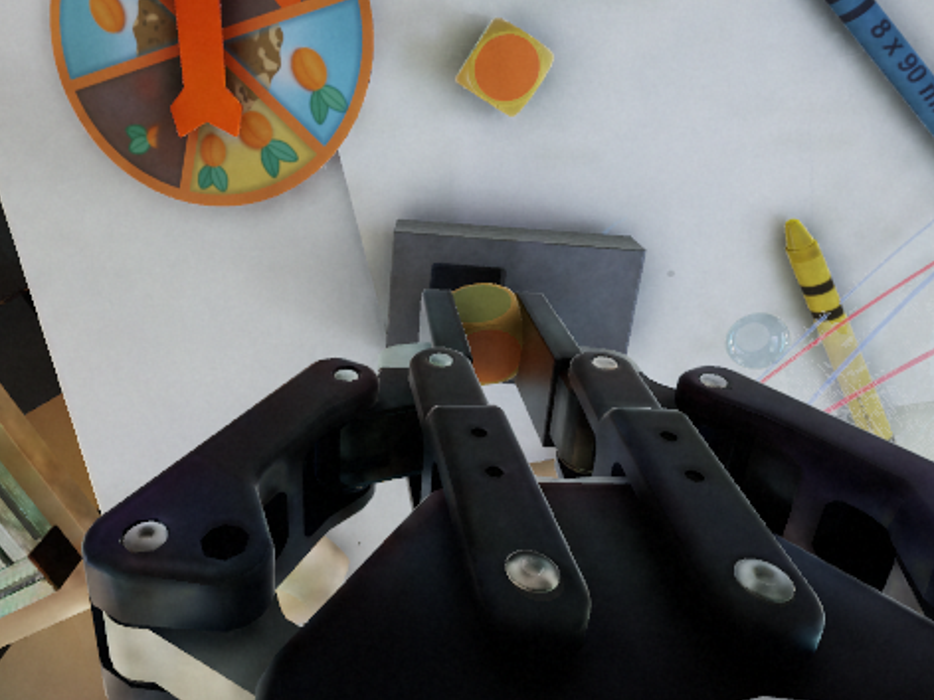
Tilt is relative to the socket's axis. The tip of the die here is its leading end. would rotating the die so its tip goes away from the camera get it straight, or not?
yes
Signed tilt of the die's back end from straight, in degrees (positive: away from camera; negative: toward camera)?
+14.6°
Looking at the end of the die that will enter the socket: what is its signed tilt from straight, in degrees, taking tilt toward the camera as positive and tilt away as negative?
14.6°
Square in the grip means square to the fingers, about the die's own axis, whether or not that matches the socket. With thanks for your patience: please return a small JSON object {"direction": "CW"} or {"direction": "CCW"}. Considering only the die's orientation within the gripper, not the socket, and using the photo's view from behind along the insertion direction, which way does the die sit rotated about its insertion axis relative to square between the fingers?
{"direction": "CCW"}
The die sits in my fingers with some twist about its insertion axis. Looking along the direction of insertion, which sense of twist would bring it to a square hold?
Clockwise
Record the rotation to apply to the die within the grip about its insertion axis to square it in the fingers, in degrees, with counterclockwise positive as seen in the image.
-12.7°
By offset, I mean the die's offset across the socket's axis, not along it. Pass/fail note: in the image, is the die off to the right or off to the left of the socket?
Off to the right
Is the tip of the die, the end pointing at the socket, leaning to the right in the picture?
No
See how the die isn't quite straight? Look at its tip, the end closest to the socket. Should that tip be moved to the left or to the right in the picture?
Right
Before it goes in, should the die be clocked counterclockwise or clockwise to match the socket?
clockwise
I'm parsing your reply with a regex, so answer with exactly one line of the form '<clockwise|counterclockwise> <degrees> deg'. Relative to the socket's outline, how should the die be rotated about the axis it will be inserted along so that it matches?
clockwise 13.4 deg
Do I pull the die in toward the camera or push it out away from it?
Push it out away from the camera, 0.9 mm.
